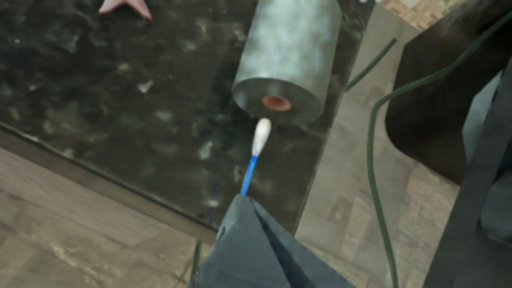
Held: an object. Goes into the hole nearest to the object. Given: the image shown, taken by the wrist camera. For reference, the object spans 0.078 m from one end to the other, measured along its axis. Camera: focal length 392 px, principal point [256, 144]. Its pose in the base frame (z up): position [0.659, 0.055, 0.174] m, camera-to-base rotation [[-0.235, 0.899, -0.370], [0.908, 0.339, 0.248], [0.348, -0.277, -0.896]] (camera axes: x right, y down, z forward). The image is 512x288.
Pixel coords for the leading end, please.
[266, 119]
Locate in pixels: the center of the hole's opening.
[276, 103]
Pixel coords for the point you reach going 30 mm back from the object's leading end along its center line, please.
[245, 188]
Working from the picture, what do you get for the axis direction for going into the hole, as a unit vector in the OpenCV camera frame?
[0.24, -0.90, 0.37]
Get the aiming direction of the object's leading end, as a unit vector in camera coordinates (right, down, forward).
[0.29, -0.93, 0.22]
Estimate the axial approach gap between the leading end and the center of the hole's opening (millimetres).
5.9 mm
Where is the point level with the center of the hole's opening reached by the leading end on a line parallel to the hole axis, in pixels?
[269, 106]
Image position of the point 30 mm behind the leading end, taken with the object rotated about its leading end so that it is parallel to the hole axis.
[248, 186]
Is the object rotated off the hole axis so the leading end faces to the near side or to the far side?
Near side
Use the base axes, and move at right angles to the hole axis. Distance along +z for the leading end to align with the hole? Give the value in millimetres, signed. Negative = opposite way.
4.8
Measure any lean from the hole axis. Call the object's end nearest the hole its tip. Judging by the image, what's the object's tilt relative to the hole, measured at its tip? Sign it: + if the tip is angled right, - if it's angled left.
3°
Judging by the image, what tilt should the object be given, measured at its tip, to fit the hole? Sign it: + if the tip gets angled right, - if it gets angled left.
-3°
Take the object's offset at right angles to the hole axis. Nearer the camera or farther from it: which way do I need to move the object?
Nearer the camera.
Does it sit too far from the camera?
Yes.
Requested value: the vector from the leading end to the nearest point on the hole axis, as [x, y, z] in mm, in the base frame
[0.0, 1.2, 4.8]
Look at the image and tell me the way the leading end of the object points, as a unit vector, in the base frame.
[-0.99, 0.00, 0.16]
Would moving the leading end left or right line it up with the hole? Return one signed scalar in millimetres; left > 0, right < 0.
-2.5
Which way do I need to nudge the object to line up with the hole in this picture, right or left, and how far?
Right, 2.5 mm
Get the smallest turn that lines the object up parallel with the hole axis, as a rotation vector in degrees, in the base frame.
[0, -9, 0]
